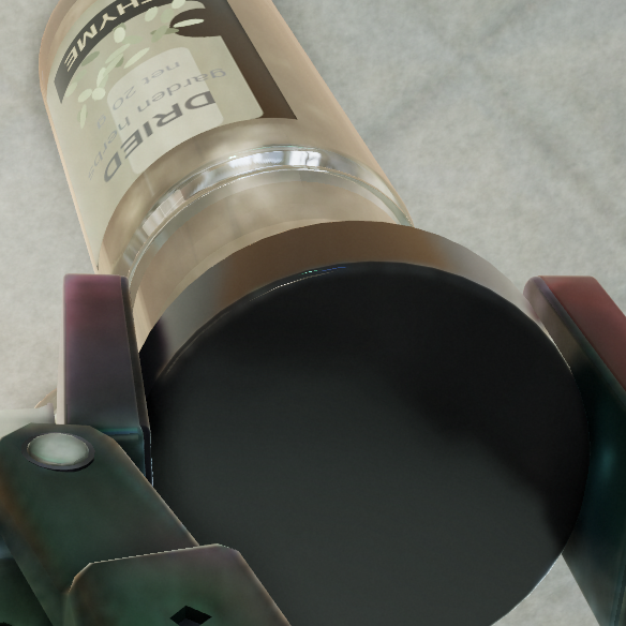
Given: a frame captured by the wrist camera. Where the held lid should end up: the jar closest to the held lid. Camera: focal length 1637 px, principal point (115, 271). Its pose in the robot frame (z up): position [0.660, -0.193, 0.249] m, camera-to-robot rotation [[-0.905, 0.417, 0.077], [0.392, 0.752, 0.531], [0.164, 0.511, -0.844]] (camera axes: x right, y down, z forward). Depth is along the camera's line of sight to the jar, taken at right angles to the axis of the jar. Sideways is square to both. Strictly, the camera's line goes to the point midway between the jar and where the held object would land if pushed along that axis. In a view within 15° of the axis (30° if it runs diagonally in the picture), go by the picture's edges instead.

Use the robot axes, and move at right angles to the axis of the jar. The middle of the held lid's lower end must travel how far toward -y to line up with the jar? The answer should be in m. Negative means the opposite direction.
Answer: -0.0111

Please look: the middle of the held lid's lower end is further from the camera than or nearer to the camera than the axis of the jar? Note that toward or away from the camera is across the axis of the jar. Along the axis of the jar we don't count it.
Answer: nearer

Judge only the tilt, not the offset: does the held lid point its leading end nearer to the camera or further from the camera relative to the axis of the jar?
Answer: further

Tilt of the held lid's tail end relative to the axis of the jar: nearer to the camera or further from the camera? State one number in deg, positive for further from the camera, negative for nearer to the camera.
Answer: -11.4

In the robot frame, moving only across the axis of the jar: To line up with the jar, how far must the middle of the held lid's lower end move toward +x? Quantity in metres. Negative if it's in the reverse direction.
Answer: 0.0010

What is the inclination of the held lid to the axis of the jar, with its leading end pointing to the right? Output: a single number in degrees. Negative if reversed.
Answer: 3.1

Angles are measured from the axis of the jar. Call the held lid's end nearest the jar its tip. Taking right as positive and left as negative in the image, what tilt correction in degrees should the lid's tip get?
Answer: -3.1°

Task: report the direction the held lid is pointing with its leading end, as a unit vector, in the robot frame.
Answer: [-0.05, 0.20, -0.98]

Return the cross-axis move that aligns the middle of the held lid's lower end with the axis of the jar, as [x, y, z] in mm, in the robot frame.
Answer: [1.0, 11.1, 0.0]

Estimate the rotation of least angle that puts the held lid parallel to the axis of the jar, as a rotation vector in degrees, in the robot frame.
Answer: [-11, -3, 0]

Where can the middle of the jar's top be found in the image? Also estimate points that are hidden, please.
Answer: (295, 352)

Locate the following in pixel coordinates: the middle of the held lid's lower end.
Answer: (341, 426)

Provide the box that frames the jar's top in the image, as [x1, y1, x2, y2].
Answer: [145, 218, 443, 475]

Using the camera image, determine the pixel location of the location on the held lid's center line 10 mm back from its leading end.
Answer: (358, 476)

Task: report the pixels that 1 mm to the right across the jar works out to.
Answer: 8.6

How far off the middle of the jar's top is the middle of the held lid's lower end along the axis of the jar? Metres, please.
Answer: 0.0284 m

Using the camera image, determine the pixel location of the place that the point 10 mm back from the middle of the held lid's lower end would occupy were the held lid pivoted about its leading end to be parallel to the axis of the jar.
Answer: (371, 489)

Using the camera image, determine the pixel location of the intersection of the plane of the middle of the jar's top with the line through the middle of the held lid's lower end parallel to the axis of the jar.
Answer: (270, 277)

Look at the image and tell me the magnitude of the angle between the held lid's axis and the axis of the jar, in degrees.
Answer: 11.8°
